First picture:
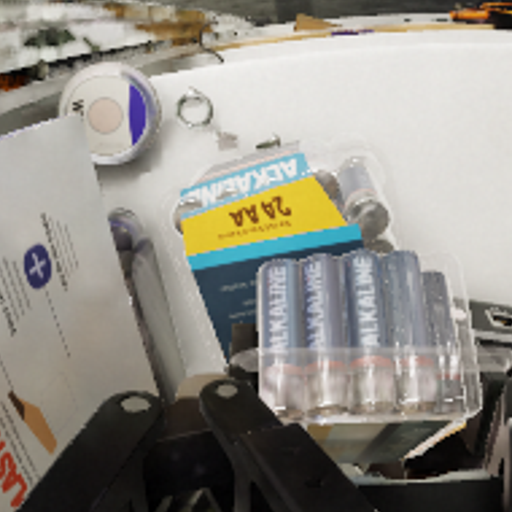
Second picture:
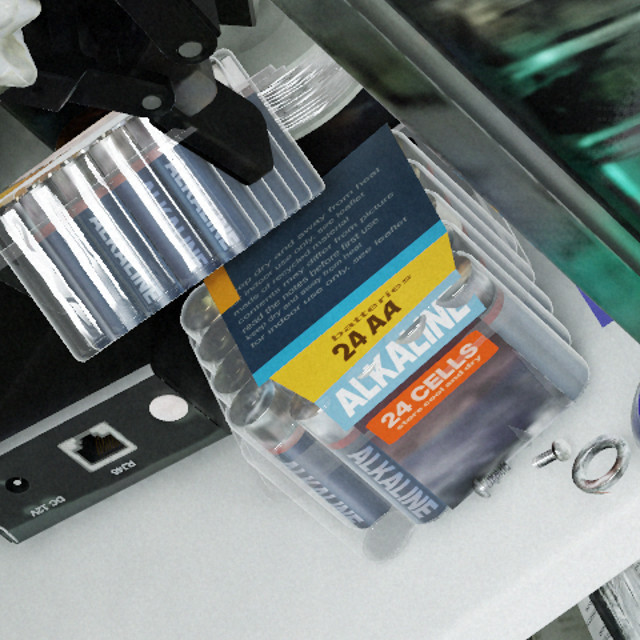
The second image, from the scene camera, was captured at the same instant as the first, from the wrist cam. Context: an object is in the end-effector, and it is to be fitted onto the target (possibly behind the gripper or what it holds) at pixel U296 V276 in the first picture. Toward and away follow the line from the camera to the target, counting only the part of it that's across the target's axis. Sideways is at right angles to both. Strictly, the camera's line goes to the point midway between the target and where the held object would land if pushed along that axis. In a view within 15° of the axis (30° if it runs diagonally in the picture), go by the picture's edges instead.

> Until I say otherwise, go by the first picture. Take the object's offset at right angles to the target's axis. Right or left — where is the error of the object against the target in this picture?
Right

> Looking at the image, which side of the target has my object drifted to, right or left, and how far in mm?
Right, 16.4 mm

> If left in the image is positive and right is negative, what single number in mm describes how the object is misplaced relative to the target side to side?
-16.4 mm

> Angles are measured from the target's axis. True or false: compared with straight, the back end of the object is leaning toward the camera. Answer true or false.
false

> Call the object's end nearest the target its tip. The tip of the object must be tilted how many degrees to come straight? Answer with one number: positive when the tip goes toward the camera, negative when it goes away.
-35.8°

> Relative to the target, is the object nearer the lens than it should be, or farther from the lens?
Nearer

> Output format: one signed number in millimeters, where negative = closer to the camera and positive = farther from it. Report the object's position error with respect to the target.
-1.3

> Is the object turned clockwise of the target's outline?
Yes.

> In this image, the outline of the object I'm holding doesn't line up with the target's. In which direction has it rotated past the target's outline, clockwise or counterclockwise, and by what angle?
Clockwise, 16.0°.
